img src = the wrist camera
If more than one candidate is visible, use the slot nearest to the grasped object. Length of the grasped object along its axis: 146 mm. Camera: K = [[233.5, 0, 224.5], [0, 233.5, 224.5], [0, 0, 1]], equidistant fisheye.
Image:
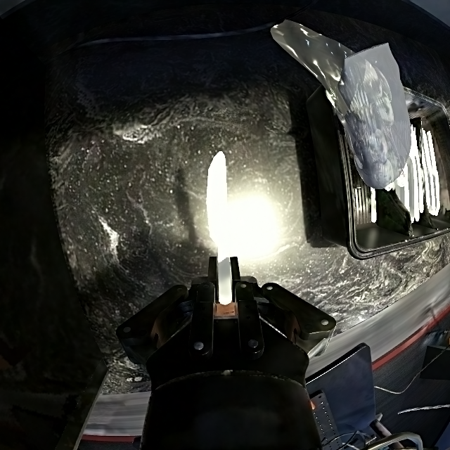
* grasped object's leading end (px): (226, 304)
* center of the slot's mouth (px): (227, 313)
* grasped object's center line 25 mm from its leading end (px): (224, 285)
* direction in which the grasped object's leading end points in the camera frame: [0.06, 0.90, 0.42]
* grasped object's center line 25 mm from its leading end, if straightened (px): (224, 285)
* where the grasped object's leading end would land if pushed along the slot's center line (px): (226, 308)
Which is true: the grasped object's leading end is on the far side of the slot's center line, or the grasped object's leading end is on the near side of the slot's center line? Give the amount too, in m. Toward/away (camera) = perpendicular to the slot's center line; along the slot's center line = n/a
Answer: far side, 0.007 m
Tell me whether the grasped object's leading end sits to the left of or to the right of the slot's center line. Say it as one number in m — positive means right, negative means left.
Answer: -0.001
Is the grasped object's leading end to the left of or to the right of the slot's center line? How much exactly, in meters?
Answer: left, 0.001 m
